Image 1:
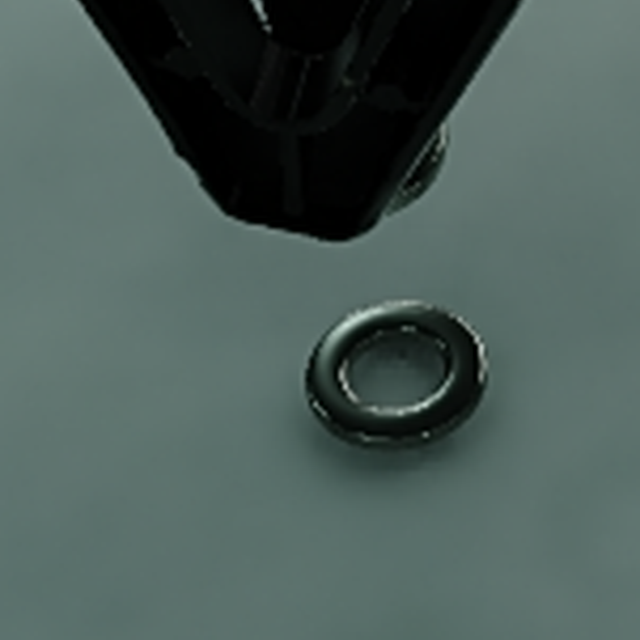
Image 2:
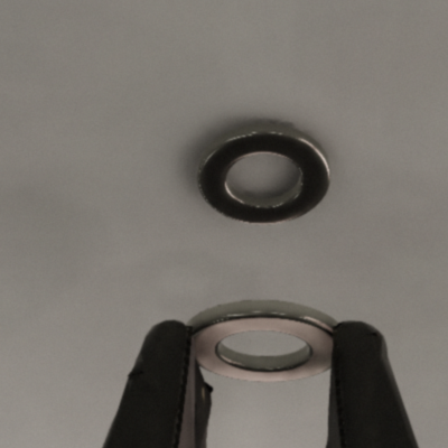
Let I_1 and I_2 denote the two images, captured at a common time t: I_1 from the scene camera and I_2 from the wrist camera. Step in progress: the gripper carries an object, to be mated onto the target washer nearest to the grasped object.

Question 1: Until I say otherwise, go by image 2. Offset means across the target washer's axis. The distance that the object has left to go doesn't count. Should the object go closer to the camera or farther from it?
Farther
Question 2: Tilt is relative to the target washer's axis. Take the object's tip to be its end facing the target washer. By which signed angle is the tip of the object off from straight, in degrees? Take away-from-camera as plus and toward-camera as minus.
-8°
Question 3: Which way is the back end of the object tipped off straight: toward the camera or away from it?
The back end is tipped away from the camera.
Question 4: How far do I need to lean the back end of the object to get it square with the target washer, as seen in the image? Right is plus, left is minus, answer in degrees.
2°
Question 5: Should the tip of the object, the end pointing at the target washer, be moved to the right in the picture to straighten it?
No
